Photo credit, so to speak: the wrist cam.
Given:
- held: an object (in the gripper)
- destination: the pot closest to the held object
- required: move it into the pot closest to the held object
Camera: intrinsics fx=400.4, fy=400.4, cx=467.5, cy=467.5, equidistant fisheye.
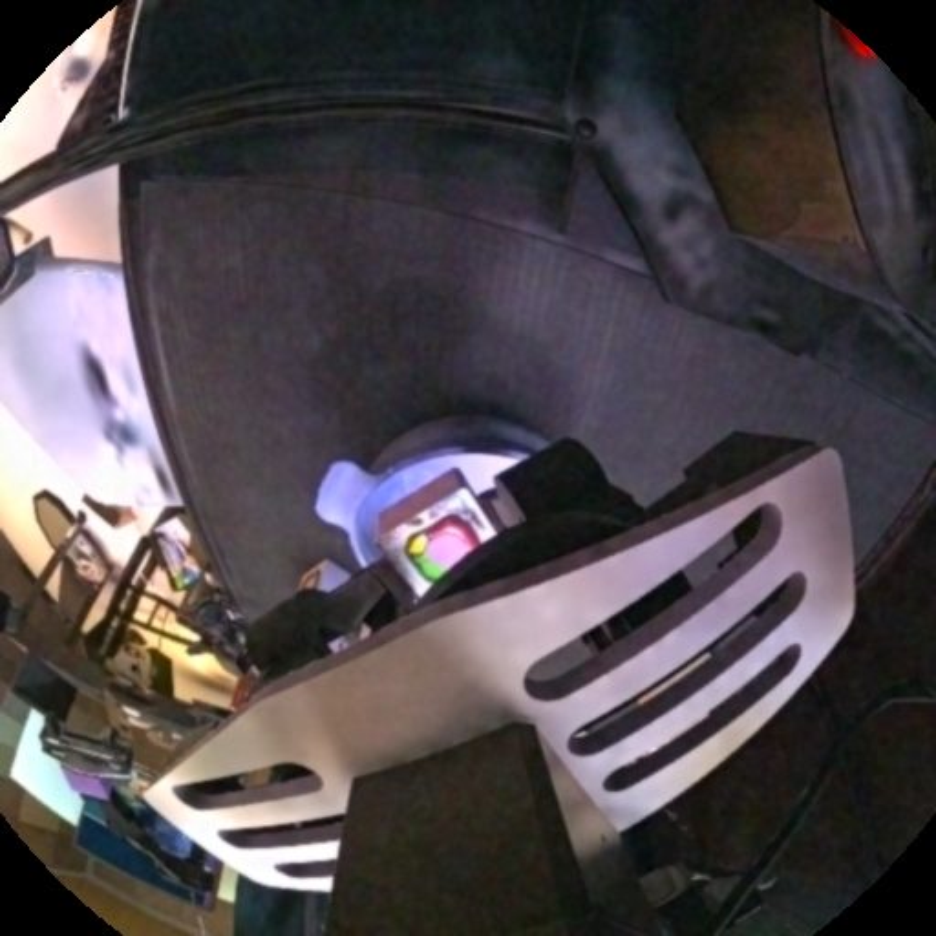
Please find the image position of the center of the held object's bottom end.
(439, 523)
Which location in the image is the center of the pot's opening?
(471, 548)
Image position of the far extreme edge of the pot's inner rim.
(468, 609)
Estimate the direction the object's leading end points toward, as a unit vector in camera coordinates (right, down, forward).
[-0.16, -0.34, 0.93]
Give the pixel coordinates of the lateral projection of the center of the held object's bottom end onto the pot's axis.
(472, 565)
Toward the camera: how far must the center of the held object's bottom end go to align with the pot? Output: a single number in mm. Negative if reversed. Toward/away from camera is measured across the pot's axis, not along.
-28.2
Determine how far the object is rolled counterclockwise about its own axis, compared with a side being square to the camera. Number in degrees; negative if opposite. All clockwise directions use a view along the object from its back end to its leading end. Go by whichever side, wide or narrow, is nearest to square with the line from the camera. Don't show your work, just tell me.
20.9
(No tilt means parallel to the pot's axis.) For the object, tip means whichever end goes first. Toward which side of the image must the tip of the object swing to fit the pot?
Right
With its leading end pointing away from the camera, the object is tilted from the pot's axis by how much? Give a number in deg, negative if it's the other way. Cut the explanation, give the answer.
18.2
